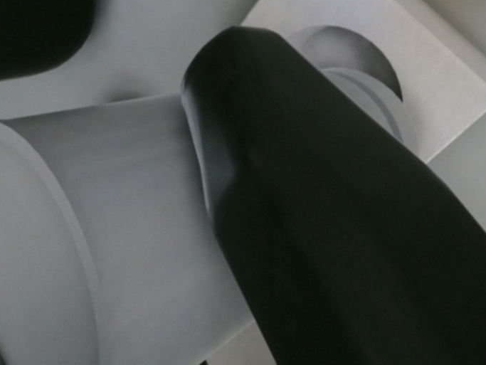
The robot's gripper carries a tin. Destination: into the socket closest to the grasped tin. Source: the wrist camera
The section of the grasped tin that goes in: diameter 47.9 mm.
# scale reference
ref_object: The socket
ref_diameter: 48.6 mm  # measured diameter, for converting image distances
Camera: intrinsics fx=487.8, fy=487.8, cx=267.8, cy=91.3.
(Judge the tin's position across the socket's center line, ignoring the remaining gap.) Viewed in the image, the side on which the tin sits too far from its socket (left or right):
Right
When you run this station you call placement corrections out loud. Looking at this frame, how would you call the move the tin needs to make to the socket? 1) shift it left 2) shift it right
1
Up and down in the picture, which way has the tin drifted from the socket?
Down
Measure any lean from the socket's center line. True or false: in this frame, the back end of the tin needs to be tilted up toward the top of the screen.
False
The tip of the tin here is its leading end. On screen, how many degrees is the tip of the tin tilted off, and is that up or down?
2°, down
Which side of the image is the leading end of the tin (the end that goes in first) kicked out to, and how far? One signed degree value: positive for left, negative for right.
-9°
